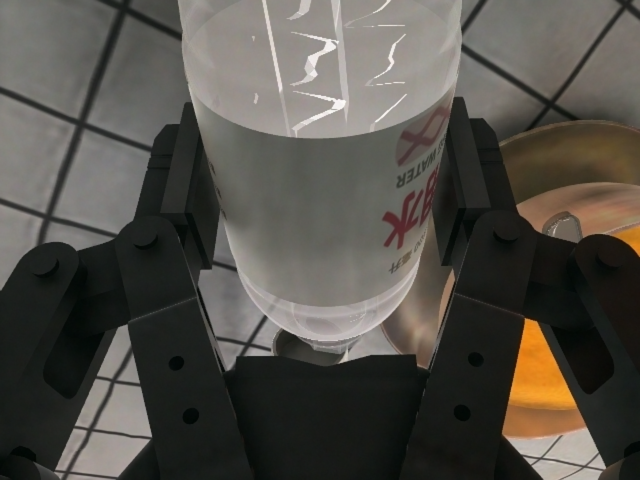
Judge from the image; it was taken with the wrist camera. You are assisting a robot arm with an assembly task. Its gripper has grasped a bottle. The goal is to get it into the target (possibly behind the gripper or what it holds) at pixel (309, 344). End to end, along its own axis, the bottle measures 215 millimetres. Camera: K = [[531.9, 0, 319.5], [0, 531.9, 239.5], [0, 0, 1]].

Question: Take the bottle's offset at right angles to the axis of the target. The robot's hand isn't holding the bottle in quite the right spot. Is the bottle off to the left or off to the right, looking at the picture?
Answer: It's off to the right.

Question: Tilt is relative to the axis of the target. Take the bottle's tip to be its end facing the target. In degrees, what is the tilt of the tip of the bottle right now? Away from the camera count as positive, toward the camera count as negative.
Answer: +13°

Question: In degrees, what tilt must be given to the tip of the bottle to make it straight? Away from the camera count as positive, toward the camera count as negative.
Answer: -13°

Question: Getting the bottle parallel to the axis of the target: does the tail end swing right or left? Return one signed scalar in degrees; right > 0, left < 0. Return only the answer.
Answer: 1

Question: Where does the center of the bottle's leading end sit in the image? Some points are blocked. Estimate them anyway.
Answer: (332, 324)

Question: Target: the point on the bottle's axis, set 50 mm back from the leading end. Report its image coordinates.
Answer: (330, 239)

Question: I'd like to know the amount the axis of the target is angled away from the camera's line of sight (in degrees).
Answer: 41°

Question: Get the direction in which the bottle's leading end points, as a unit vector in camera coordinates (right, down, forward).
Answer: [0.03, 0.63, 0.78]

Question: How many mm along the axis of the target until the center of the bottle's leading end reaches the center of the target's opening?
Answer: 11.1 mm

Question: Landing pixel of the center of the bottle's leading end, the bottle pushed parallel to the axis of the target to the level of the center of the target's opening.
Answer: (332, 344)

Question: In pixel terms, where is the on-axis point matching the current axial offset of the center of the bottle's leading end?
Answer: (308, 324)
